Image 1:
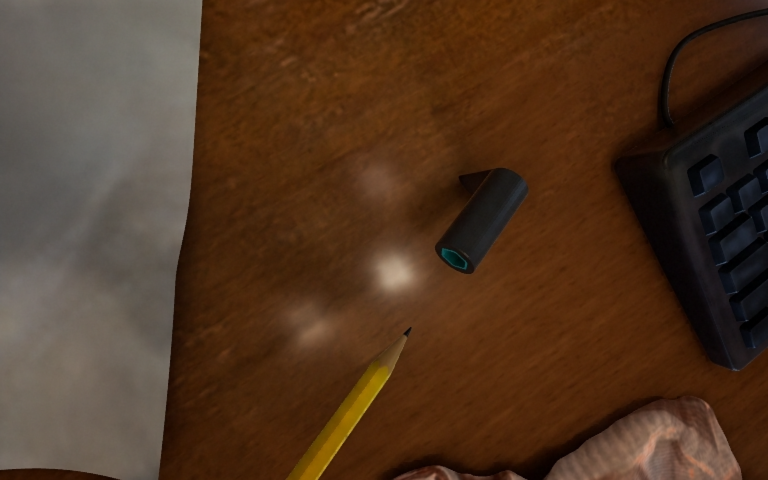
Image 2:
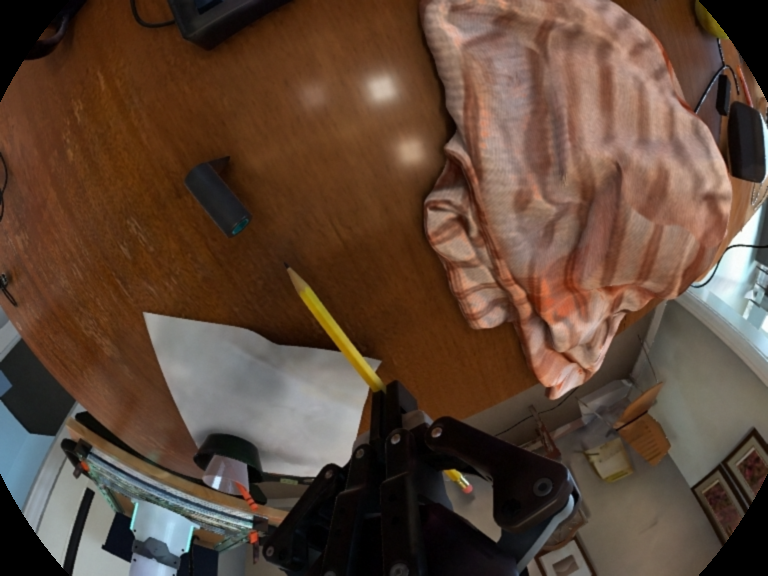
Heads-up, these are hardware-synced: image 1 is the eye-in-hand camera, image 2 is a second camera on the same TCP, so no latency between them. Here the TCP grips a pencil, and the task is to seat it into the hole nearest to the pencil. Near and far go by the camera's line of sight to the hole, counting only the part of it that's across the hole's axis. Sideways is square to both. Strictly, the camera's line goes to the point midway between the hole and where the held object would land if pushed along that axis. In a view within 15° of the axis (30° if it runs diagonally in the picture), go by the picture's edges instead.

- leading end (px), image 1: x=411, y=327
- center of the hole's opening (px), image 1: x=454, y=258
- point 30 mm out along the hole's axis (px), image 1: x=407, y=322
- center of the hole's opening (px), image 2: x=240, y=226
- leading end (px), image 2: x=283, y=261
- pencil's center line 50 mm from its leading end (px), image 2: x=340, y=339
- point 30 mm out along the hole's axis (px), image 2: x=277, y=268
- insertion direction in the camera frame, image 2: [-0.65, -0.72, -0.22]
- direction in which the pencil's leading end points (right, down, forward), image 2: [-0.58, -0.81, -0.08]
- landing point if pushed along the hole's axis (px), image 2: x=247, y=221
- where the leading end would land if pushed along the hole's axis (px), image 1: x=455, y=265

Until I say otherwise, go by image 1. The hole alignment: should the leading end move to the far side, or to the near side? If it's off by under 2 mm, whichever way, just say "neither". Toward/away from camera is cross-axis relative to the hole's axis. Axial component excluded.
near side

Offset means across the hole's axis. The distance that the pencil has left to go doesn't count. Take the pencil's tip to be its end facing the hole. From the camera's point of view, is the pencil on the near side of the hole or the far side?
The far side.

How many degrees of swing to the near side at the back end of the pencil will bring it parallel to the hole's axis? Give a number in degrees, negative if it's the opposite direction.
-10.0

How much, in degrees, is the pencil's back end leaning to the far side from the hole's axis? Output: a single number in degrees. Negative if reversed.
-10.0

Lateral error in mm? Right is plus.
1.9 mm

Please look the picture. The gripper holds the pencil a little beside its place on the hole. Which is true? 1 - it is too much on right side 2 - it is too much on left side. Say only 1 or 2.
1

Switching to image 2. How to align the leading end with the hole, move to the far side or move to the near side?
near side

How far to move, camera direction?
1.7 mm toward the camera.
